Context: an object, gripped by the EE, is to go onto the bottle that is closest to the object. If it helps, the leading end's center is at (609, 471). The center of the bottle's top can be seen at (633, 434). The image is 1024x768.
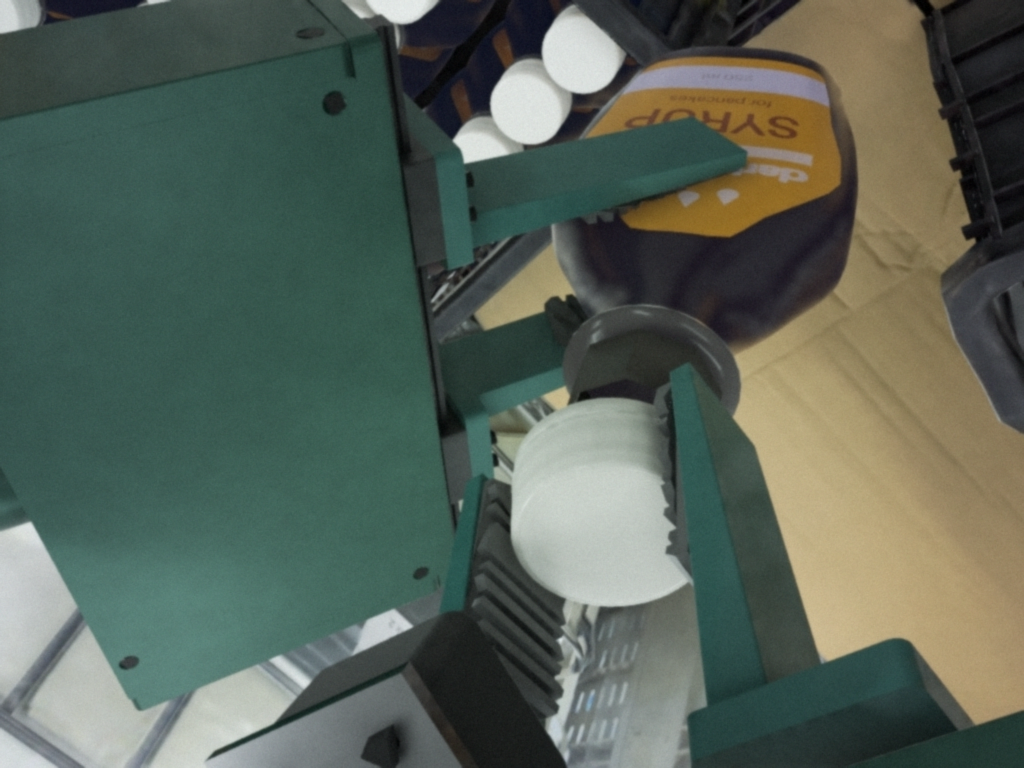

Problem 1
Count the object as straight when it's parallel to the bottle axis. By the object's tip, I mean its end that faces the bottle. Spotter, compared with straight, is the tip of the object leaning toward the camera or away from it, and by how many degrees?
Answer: Away from the camera, 7°
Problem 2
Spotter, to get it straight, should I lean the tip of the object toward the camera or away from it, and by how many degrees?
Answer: Toward the camera, 7°
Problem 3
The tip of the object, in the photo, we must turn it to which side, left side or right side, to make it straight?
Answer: right
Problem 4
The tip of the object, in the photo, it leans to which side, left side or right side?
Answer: left
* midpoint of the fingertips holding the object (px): (607, 467)
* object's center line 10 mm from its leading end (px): (610, 507)
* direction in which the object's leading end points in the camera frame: [0.05, -0.59, 0.80]
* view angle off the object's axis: 41°
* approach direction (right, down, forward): [0.30, -0.62, 0.72]
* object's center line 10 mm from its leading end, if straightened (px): (596, 508)
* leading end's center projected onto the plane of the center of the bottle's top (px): (623, 430)
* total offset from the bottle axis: 2.3 mm
